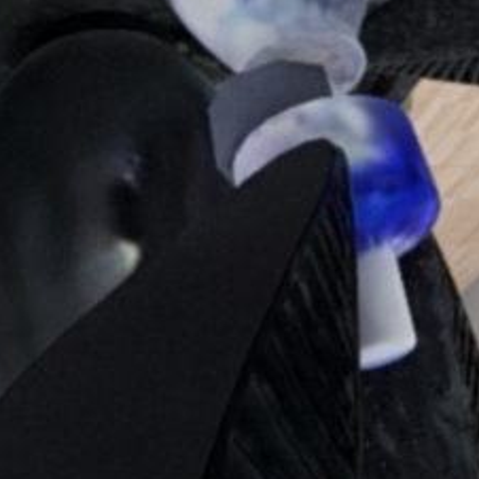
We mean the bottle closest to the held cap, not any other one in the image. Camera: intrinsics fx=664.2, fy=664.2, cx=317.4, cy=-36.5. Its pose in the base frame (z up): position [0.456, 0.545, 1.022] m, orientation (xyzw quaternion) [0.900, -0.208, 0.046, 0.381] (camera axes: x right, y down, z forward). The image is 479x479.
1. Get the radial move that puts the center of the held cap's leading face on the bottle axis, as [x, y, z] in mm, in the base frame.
[-7.6, -5.8, 0.0]
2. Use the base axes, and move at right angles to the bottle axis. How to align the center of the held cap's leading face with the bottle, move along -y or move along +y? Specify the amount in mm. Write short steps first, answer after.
Move right ≈ -6.1 mm, along [0.97, -0.23, 0.00]
Move farther from the camera ≈ 7.4 mm, along [-0.23, -0.97, 0.00]
y: -6.1 × -0.23 + 7.4 × -0.97 = -5.8 mm
Answer: 5.8 mm -y
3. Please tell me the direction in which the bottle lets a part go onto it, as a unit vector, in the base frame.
[0.00, 0.00, -1.00]
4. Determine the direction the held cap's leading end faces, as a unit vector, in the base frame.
[0.01, -0.01, -1.00]
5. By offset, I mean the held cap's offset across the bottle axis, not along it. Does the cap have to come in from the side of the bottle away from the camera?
No
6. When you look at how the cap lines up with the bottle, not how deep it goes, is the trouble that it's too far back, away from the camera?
No
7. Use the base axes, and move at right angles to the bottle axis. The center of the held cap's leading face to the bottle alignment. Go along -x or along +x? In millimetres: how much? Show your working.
Move right ≈ -6.1 mm, along [0.97, -0.23, 0.00]
Move farther from the camera ≈ 7.4 mm, along [-0.23, -0.97, 0.00]
x: -6.1 × 0.97 + 7.4 × -0.23 = -7.6 mm
Answer: 7.6 mm -x
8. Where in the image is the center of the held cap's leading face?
(323, 150)
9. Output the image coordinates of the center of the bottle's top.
(287, 154)
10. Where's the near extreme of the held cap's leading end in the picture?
(312, 98)
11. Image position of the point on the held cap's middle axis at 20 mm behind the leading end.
(357, 272)
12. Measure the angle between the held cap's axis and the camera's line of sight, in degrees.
60
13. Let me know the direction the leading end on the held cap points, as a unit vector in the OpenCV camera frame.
[-0.23, -0.66, 0.71]
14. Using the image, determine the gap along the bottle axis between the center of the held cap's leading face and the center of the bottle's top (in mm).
5.3
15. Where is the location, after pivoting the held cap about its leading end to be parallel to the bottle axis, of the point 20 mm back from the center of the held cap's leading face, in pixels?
(358, 272)
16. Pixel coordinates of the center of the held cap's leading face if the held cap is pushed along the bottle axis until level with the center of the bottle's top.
(315, 122)
